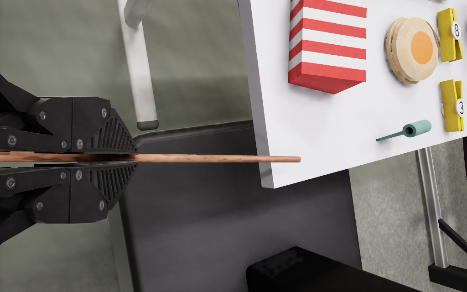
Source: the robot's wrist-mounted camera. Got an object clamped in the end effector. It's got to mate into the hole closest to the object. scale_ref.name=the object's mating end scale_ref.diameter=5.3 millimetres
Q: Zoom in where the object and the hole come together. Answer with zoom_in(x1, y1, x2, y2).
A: zoom_in(230, 10, 460, 240)
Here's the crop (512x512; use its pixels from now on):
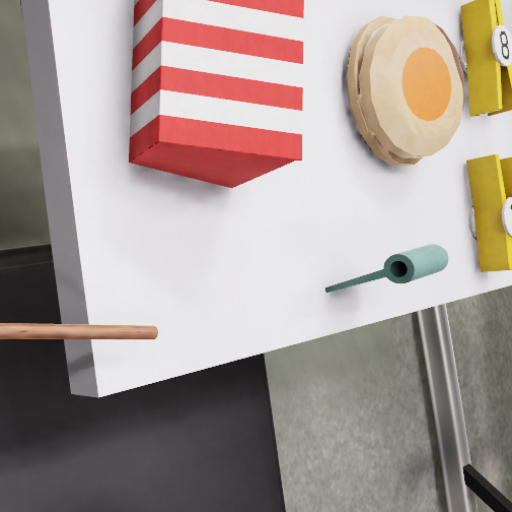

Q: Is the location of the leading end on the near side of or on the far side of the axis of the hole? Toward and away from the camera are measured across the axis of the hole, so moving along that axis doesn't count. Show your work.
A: Leading end at (155, 332), hole at (398, 269)
Gap along the axis ≈ 155.0 mm
Pushed straight in, it lands at (387, 263)
Its miss has a component of 8.9 px to the far side
Scale that way ≈ 2.06 px/mm
Offset = 8.9 / 2.06 = 4.3 mm
Answer: far side

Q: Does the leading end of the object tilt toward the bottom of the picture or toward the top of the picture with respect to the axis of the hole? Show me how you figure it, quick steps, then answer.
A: Leading end at (155, 332)
50 mm back along its center line: (26, 331)
If it were straight, that would be at (45, 365)
The difference has a component of 39.0 px toward the top of the picture
At about 2.95 px/mm, that's 39.0 / 2.95 = 13.2 mm
Its back end leans asin(13.2 / 50) = 15° that way, so its leading end points toward the bottom of the picture
Answer: down

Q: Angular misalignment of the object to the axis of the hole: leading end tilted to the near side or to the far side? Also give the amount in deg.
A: 12° to the near side

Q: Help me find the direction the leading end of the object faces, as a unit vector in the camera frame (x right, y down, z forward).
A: [0.96, 0.02, 0.27]

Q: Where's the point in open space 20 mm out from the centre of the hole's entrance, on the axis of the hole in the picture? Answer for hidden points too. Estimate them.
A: (375, 276)
